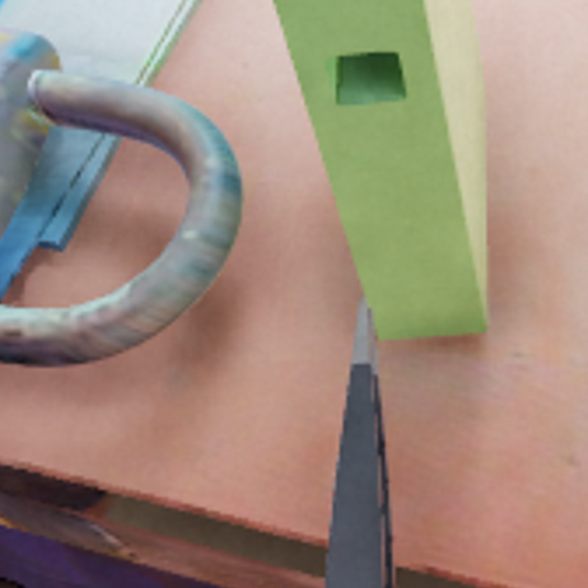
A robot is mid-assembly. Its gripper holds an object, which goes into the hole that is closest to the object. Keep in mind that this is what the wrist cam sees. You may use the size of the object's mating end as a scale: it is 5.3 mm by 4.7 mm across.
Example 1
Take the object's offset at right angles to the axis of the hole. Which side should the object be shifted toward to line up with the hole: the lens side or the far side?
the lens side
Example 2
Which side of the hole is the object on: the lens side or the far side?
the far side
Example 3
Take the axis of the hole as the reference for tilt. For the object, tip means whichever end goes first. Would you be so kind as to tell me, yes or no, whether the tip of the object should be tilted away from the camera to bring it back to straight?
Yes
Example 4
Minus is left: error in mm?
0.6 mm
